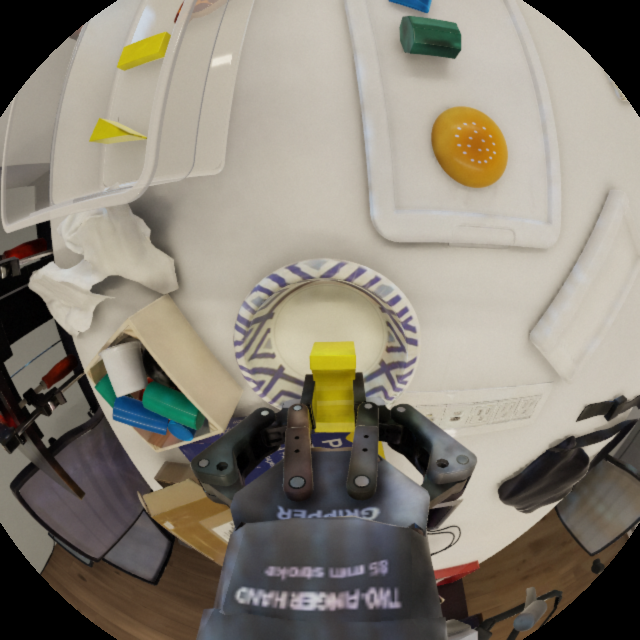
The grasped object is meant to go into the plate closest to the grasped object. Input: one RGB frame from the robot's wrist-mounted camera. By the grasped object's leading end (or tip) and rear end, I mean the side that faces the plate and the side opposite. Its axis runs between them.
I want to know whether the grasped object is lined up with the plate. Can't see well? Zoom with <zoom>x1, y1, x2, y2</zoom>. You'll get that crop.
<zoom>230, 220, 540, 530</zoom>
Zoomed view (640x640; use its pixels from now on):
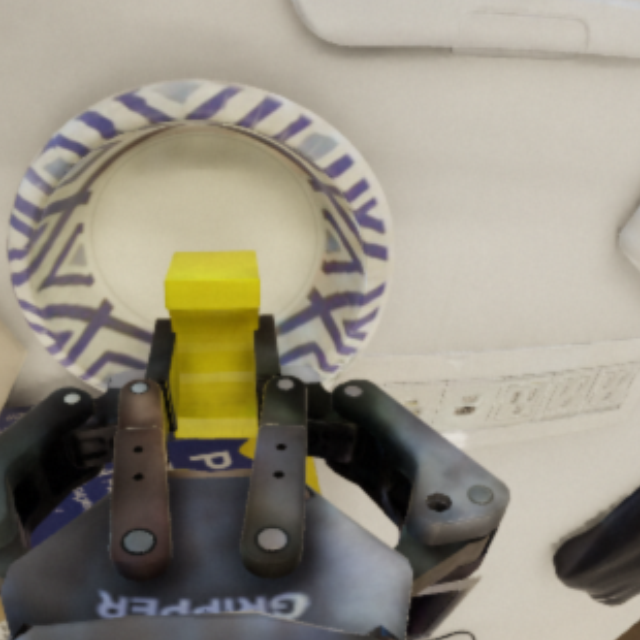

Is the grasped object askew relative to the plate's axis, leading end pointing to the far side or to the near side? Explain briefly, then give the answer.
If it were straight, the grasped object would be seen about 36° from end-on
It's seen about 26° from end-on
Its rear end leans 36 - 26 = 10° to the near side, so its leading end points to the far side
Final answer: Far side

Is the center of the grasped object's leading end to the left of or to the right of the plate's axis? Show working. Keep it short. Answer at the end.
Leading end at [217, 327], plate at [198, 287]
Gap along the axis ≈ 10.5 mm
Pushed straight in, it lands at [217, 311]
Its miss has a component of 20.4 px right
Scale that way ≈ 2.63 px/mm
Offset = 20.4 / 2.63 = 7.8 mm
Final answer: Right

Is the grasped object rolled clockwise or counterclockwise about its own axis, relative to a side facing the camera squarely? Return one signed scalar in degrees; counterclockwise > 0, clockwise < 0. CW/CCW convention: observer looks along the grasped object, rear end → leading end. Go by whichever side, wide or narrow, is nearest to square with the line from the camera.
+5

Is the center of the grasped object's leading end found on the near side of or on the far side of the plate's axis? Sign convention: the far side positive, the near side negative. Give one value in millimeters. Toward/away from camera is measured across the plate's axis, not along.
+10.2

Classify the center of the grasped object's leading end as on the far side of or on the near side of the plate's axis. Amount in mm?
Far side, 10.2 mm
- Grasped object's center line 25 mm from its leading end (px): [214, 360]
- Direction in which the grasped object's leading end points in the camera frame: [0.08, -0.23, 0.97]
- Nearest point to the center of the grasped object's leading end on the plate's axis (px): [197, 303]
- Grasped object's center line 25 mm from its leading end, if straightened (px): [215, 371]
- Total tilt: 10°
